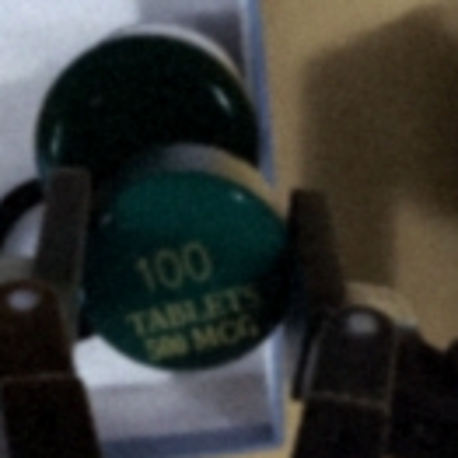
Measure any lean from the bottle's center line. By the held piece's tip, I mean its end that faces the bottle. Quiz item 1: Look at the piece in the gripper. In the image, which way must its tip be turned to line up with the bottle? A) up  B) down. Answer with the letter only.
B
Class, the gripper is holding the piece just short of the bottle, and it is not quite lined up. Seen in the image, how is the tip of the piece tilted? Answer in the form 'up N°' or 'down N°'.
up 10°
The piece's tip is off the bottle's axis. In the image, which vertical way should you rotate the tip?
Down
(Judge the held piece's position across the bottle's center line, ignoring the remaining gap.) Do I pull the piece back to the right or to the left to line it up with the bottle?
left
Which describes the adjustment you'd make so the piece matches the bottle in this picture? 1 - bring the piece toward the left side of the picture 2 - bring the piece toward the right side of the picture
1
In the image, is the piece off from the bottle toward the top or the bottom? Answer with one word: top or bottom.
bottom
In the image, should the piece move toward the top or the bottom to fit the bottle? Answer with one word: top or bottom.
top
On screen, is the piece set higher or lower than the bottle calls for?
lower
